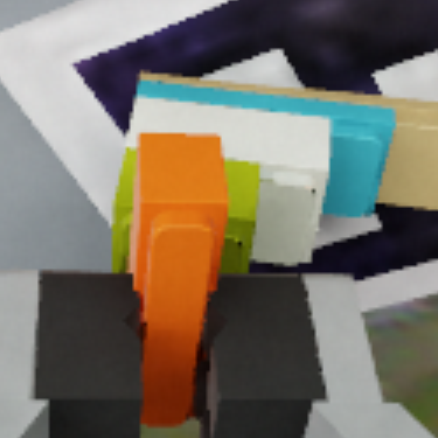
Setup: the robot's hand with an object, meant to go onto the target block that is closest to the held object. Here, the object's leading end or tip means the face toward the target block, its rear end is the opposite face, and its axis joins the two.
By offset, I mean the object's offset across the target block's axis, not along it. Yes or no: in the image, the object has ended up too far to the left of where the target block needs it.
Yes
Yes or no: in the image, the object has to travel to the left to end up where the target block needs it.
No
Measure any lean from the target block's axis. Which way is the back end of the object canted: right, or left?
It's canted right.
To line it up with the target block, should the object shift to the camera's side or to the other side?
the other side
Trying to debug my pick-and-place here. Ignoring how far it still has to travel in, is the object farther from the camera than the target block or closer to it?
Closer
